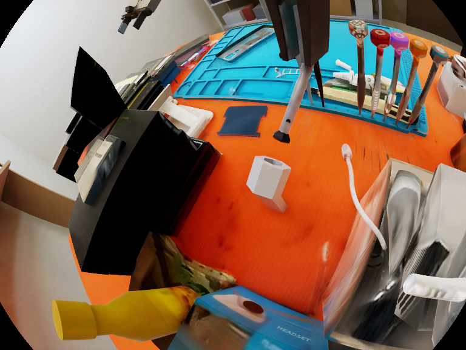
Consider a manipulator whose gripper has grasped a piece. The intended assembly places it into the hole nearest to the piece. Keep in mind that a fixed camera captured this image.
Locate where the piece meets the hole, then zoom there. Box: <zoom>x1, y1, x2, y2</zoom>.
<zoom>210, 50, 330, 170</zoom>
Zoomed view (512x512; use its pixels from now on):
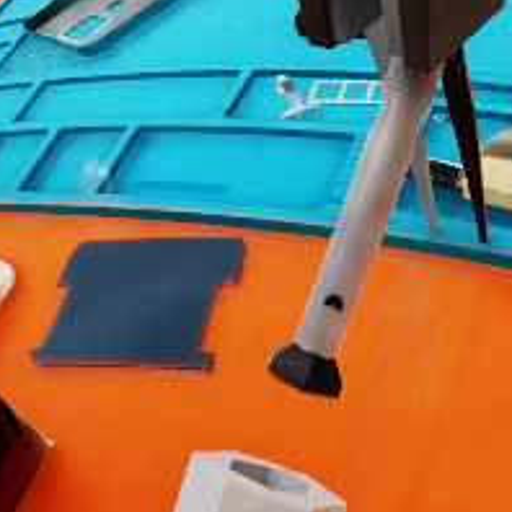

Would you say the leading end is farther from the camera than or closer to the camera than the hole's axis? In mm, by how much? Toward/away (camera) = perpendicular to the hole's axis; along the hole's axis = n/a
Hard to tell from this view: probably between 3 mm closer and 7 mm farther. I'd look again from closer, or from another side.

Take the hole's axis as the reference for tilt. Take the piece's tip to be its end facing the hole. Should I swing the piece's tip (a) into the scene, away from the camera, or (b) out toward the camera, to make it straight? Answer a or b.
b

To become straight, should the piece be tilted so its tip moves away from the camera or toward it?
It should be tilted so its tip moves toward the camera.

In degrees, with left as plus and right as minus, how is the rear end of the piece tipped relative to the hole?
-3.4°

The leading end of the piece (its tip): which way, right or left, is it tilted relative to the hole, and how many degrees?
Left, 3.4°
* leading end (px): [301, 384]
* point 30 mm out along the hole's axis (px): [322, 322]
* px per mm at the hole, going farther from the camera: 1.2
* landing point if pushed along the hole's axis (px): [270, 476]
